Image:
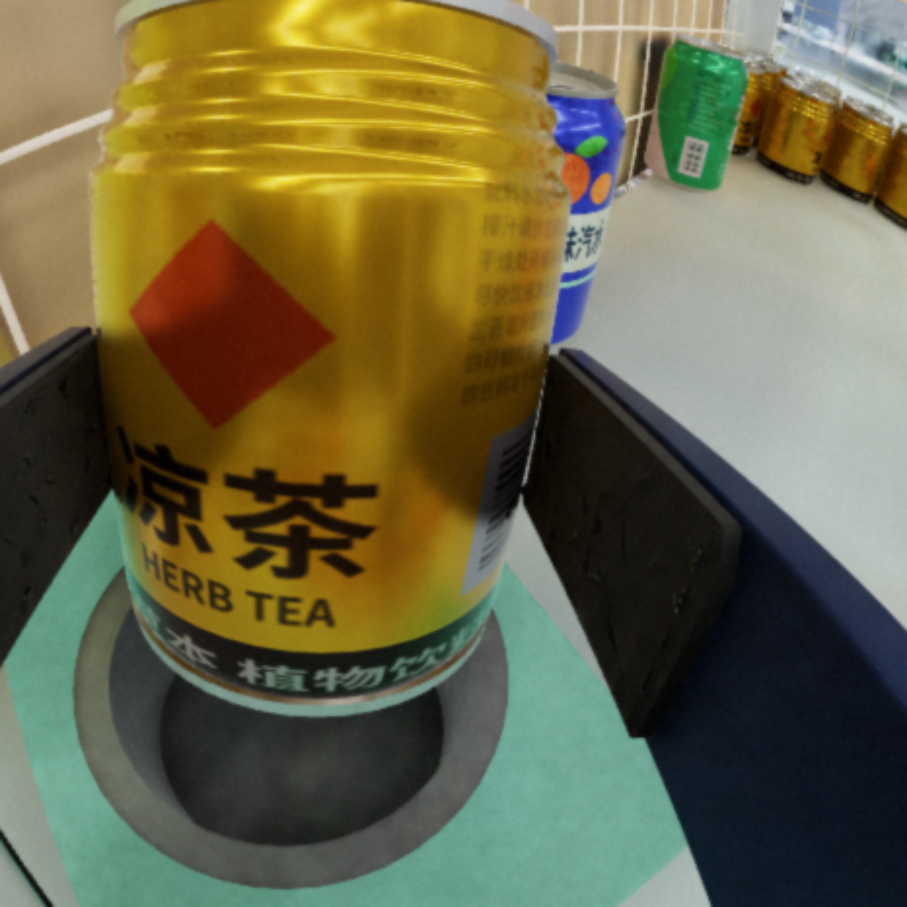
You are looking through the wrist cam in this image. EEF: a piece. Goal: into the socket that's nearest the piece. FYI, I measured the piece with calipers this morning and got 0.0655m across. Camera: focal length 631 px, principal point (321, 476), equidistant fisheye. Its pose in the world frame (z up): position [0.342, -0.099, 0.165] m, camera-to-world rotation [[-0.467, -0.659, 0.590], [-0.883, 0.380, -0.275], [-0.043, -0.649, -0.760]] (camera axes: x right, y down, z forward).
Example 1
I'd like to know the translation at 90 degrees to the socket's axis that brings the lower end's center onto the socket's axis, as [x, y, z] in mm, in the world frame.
[-7.5, 10.4, 0.0]
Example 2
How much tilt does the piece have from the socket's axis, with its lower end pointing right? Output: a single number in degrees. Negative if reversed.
-8
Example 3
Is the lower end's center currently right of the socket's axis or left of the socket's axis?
Right
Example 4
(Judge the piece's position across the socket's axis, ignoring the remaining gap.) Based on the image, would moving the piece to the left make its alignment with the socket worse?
No
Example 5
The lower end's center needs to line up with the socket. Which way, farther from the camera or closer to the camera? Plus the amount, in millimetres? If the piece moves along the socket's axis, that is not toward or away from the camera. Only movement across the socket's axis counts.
10.5 mm closer
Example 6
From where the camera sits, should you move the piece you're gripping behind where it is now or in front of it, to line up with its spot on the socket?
In front
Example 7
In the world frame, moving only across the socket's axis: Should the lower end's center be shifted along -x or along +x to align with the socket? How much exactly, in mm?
7.5 mm -x
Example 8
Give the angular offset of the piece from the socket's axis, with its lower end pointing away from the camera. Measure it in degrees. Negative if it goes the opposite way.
-19
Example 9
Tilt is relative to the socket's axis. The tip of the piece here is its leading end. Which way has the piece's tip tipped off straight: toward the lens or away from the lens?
Toward the lens, by 19°.
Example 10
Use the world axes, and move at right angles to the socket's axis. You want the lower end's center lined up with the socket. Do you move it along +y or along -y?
+y
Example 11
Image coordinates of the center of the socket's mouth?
(284, 663)
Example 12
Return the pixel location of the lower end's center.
(311, 578)
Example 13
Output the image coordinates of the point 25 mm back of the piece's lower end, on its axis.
(317, 456)
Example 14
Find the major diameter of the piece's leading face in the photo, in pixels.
355
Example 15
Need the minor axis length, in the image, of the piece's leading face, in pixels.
227
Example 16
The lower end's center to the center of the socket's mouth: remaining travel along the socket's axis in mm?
12.3 mm
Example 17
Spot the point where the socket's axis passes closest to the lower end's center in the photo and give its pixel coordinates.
(278, 635)
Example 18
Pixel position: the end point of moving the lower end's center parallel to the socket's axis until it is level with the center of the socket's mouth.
(315, 610)
